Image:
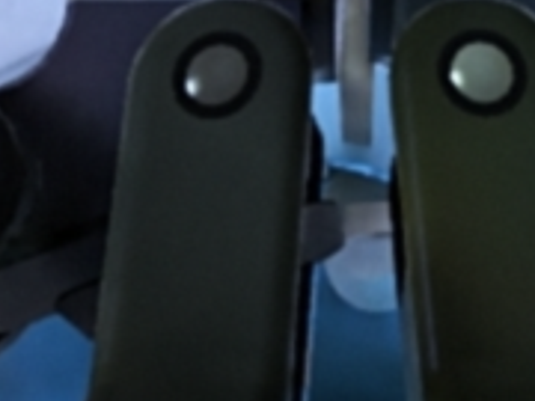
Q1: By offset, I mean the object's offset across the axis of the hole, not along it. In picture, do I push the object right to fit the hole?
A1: Yes
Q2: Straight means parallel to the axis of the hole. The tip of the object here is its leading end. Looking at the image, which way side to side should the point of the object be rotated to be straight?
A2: Right
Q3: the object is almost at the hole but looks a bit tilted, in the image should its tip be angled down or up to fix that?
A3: its tip should be angled down.
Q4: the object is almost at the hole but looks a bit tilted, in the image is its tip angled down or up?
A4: its tip is angled up.
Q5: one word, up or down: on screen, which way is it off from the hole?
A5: up
